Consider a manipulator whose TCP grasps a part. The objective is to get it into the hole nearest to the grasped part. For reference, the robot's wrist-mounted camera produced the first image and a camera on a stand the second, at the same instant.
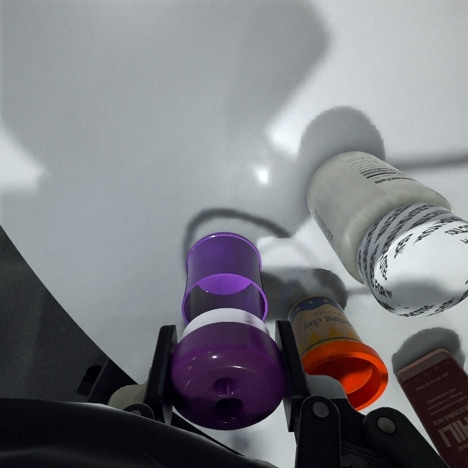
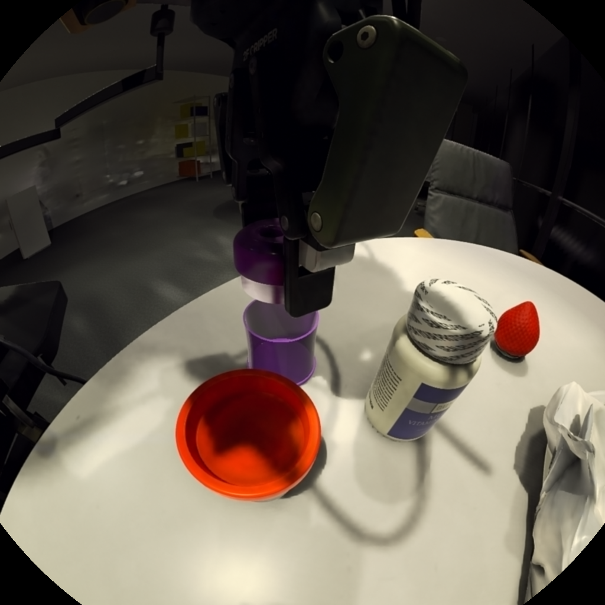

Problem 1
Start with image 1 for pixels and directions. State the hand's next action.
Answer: It's lined up and straight, so guide it straight in.
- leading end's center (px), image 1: (226, 344)
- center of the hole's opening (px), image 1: (224, 309)
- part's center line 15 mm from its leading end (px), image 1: (226, 371)
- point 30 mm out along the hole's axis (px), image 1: (225, 355)
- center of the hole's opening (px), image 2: (280, 314)
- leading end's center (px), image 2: (280, 280)
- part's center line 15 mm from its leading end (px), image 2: (281, 254)
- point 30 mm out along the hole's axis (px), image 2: (280, 268)
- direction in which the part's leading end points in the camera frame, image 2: [-0.07, 0.80, 0.59]
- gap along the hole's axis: 23.1 mm
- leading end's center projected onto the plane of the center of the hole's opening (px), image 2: (280, 315)
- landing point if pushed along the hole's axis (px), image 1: (225, 310)
